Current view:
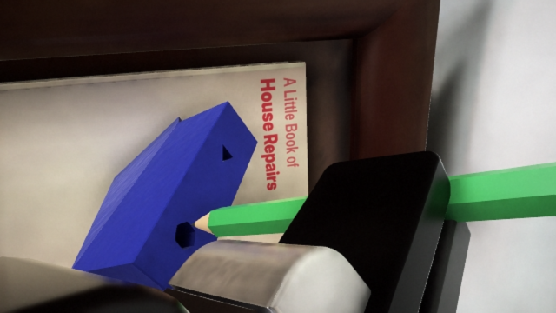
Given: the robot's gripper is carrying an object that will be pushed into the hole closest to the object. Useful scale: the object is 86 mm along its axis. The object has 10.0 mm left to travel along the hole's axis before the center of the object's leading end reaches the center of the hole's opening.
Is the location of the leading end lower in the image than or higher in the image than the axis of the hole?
Higher
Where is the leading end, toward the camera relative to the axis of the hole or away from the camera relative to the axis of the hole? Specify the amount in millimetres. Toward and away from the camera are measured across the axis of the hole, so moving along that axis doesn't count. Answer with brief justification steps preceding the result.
Leading end at (191, 224), hole at (185, 235)
Gap along the axis ≈ 10.0 mm
Pushed straight in, it lands at (166, 230)
Its miss has a component of 17.8 px toward the camera
Scale that way ≈ 2.57 px/mm
Offset = 17.8 / 2.57 = 6.9 mm
=> Toward, 6.9 mm
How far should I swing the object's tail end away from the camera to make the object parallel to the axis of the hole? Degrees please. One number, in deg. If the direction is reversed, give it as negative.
8
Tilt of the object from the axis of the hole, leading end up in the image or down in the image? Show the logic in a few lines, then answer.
Leading end at (191, 224)
50 mm back along its center line: (354, 208)
If it were straight, that would be at (362, 185)
The difference has a component of 20.4 px down in the image
At about 5.03 px/mm, that's 20.4 / 5.03 = 4.1 mm
Its tail end leans asin(4.1 / 50) = 5° that way, so its leading end points up in the image
=> Up
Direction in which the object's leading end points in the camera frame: [-0.77, 0.18, 0.61]
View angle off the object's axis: 38°
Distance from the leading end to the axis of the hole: 7.4 mm
